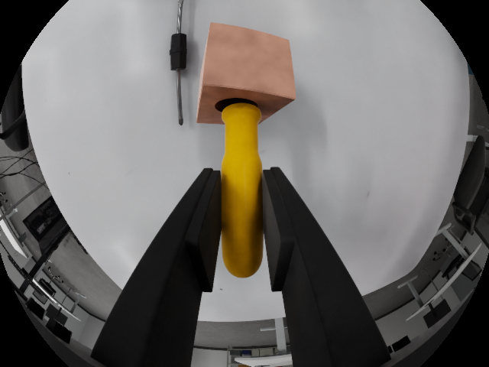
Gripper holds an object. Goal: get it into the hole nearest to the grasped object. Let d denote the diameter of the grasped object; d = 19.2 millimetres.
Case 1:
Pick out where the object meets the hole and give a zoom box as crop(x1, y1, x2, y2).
crop(140, 70, 360, 290)
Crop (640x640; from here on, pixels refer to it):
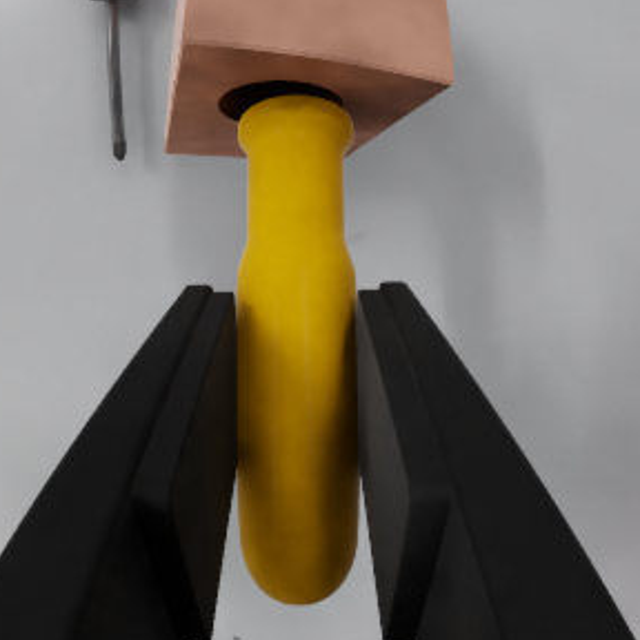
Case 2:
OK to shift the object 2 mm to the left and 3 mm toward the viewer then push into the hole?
Not yet. Swing the object's rear end 10.1° away from the viewer, pivoting on its leading end. Then make that move, and slide it straight in.
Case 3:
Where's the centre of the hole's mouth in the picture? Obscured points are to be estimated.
(281, 106)
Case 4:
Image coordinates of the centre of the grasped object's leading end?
(295, 122)
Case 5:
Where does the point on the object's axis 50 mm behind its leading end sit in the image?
(297, 432)
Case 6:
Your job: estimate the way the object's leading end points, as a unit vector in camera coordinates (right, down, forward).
[-0.01, -0.99, 0.13]
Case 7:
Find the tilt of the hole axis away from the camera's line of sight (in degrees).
67.4°
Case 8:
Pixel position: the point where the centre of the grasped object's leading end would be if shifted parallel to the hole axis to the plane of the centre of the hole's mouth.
(295, 114)
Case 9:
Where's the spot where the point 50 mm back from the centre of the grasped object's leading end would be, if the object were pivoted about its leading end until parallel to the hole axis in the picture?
(293, 423)
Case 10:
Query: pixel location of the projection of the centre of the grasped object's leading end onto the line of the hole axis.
(280, 115)
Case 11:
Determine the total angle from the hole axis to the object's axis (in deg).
10.1°
